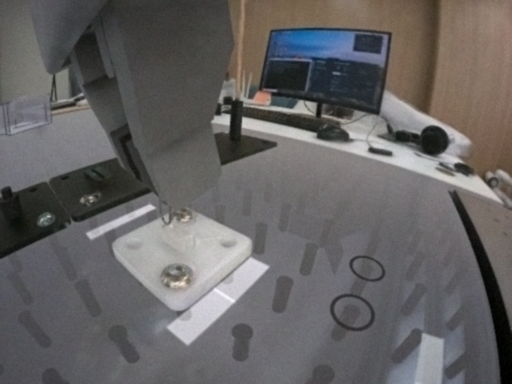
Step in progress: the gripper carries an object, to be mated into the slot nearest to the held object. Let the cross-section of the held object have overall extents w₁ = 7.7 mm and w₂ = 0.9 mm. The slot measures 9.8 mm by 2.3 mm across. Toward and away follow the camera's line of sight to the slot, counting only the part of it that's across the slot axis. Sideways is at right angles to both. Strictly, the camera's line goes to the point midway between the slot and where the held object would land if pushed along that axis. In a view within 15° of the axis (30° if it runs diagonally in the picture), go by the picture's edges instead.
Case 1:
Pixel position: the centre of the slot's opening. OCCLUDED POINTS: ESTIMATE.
[178, 228]
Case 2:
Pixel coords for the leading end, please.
[165, 224]
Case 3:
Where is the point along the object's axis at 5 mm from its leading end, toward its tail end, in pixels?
[165, 211]
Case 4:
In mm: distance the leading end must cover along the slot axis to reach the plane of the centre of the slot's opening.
3.1 mm
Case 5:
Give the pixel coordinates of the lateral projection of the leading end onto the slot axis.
[177, 221]
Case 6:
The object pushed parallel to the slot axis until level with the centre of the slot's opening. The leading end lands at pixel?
[166, 231]
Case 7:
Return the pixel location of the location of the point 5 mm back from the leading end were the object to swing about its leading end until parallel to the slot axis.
[164, 211]
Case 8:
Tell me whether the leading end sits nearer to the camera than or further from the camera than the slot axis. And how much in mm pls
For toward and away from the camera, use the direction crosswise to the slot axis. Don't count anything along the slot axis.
nearer, 1.2 mm
